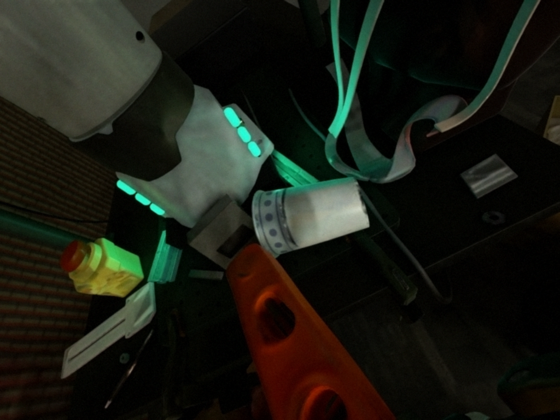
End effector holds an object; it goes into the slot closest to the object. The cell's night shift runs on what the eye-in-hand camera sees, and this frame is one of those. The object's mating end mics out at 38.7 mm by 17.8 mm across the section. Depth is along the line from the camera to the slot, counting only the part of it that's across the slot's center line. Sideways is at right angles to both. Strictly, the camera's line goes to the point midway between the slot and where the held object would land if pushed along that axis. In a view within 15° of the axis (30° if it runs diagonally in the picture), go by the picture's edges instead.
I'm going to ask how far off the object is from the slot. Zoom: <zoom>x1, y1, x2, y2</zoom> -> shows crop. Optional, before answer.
<zoom>130, 190, 360, 420</zoom>
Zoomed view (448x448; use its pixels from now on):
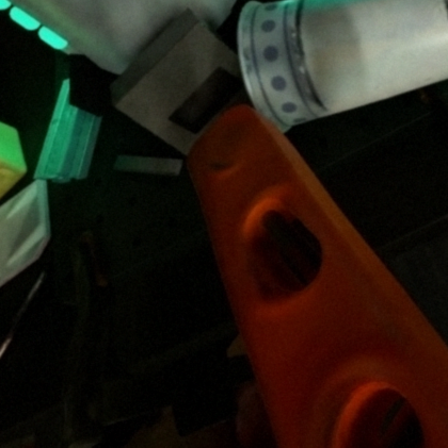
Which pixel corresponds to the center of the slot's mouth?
(207, 100)
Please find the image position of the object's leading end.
(225, 132)
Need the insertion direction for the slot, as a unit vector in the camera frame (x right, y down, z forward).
[-0.40, -0.31, 0.86]
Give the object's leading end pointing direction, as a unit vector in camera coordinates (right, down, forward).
[-0.40, -0.34, 0.85]
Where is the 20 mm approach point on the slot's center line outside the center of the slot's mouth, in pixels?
(217, 118)
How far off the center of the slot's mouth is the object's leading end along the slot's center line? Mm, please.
34.9 mm
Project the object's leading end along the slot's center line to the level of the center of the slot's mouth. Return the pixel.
(207, 99)
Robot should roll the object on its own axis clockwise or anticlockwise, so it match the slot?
anticlockwise
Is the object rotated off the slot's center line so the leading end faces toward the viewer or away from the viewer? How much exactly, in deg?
toward, 1.3 degrees
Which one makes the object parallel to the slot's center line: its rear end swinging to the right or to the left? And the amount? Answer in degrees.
right, 0.7 degrees
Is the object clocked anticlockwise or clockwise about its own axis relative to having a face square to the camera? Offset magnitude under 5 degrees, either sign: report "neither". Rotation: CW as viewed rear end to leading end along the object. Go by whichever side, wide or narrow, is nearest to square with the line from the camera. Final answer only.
anticlockwise
